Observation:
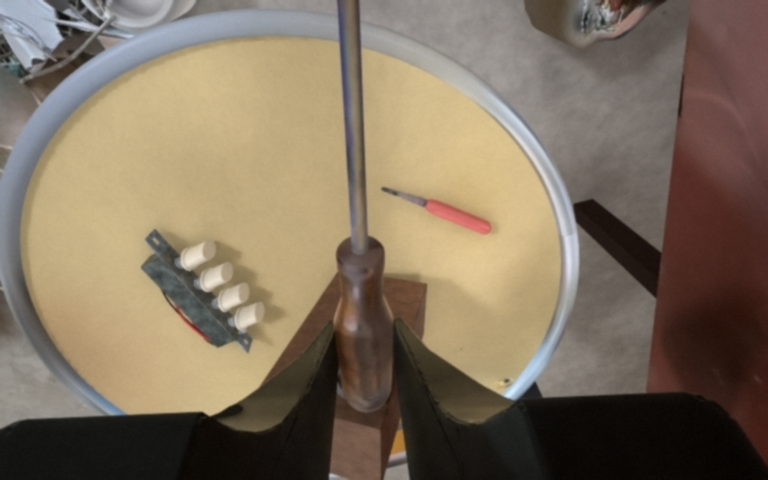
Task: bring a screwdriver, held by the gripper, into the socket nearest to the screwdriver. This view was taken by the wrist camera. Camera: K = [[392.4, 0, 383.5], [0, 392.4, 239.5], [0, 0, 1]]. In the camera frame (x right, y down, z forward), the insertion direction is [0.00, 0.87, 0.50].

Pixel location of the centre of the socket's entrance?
(361, 377)
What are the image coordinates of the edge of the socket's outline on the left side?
(337, 379)
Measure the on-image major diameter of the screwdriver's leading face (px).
42 px
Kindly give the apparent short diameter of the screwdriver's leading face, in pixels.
40 px
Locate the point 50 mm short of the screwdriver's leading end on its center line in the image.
(363, 322)
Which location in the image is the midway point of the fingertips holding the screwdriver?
(364, 315)
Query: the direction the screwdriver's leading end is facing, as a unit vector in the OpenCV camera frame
[-0.01, 0.75, 0.66]
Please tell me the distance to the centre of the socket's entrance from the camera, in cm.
19.4 cm
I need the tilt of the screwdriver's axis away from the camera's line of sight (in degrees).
27.3°
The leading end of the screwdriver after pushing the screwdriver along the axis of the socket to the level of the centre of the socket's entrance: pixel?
(367, 400)
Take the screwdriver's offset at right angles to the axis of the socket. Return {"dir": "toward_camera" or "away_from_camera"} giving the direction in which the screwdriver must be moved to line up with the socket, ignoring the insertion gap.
{"dir": "away_from_camera"}
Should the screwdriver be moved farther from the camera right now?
Yes
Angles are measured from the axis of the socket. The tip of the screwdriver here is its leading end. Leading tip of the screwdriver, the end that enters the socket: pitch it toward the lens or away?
Toward the lens
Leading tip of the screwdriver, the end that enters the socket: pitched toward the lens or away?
Away
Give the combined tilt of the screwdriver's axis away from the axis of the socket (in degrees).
11.4°
